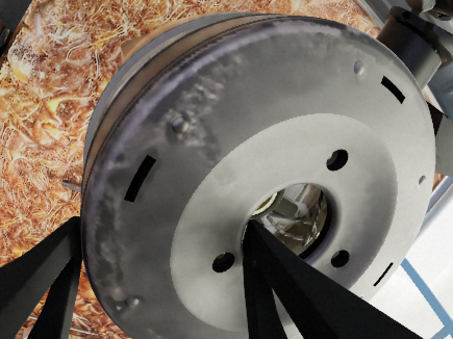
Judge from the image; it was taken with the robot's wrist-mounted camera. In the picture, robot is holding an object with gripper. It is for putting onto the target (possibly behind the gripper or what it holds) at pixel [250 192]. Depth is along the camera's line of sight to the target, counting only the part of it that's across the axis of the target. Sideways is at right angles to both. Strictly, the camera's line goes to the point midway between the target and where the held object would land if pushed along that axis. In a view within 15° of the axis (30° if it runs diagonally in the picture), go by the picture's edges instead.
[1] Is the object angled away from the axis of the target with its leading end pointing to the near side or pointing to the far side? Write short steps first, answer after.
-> If it were straight, the object would be seen about 41° from end-on
It's seen about 39° from end-on
Its back end leans 41 - 39 = 2° to the near side, so its leading end points to the far side
Answer: Far side
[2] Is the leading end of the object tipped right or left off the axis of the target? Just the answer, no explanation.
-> Left
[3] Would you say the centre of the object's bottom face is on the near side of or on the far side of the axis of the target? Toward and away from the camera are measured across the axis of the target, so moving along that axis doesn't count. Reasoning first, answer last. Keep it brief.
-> Leading end at (267, 204), target at (250, 192)
Gap along the axis ≈ 9.2 mm
Pushed straight on, it lands at (261, 192)
Its miss has a component of 5.2 px to the far side
Scale that way ≈ 1.75 px/mm
Offset = 5.2 / 1.75 = 3.0 mm
Answer: Far side
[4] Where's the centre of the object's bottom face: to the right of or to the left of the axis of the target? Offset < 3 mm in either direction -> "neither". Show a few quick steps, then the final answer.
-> Leading end at (267, 204), target at (250, 192)
Gap along the axis ≈ 9.2 mm
Pushed straight on, it lands at (261, 192)
Its miss has a component of 9.0 px right
Scale that way ≈ 2.23 px/mm
Offset = 9.0 / 2.23 = 4.0 mm
Answer: Right
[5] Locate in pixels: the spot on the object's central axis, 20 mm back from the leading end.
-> (288, 229)
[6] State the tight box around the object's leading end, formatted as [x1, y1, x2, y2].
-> [81, 13, 398, 326]
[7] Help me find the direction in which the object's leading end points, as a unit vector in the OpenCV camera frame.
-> [-0.12, -0.37, 0.92]
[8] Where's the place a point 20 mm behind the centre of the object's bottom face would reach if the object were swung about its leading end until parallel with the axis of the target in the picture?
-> (284, 233)
